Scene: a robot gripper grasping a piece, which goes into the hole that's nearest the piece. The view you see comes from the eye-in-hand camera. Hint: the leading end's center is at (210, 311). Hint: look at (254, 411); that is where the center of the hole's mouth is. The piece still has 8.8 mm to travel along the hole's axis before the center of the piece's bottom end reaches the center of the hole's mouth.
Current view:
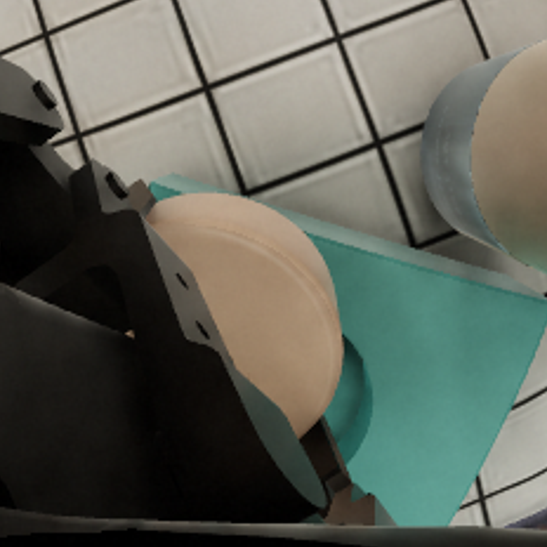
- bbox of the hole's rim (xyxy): [137, 301, 372, 502]
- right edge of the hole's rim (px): (370, 421)
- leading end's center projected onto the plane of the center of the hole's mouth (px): (213, 302)

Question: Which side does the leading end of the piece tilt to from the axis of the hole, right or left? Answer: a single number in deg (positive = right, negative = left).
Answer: 2

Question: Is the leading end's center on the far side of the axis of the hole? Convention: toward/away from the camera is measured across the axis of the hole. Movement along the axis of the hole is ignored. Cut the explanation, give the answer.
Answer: no

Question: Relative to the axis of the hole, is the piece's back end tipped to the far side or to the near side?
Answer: far side

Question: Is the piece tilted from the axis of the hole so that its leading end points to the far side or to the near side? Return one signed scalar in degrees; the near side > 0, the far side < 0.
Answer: 8
